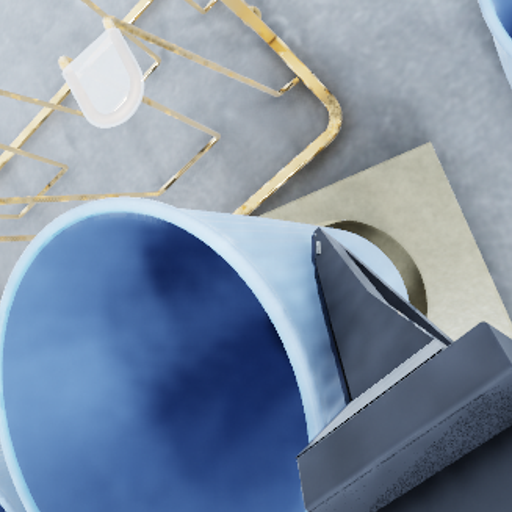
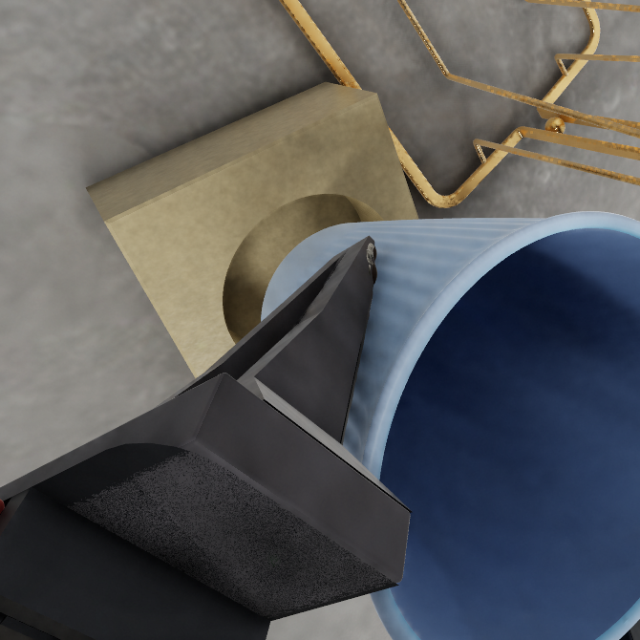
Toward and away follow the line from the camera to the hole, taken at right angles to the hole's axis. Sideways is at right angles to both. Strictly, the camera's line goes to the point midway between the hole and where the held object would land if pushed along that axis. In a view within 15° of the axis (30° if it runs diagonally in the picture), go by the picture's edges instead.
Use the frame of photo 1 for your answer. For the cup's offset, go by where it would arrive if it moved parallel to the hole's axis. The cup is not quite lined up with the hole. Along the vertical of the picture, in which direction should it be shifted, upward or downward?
Downward
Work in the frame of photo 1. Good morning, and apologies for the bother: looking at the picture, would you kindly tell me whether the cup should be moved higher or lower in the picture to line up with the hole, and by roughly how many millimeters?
Lower, by 1.1 mm
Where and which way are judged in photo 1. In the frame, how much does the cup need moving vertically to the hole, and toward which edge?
1.1 mm, toward the bottom edge
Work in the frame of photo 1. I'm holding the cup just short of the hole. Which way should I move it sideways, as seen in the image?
Left.
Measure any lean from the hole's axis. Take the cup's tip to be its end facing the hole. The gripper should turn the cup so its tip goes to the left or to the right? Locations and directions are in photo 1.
So the tip goes to the left.
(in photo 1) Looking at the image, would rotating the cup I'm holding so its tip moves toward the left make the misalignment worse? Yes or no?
No
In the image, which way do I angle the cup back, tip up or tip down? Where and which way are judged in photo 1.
Tip down
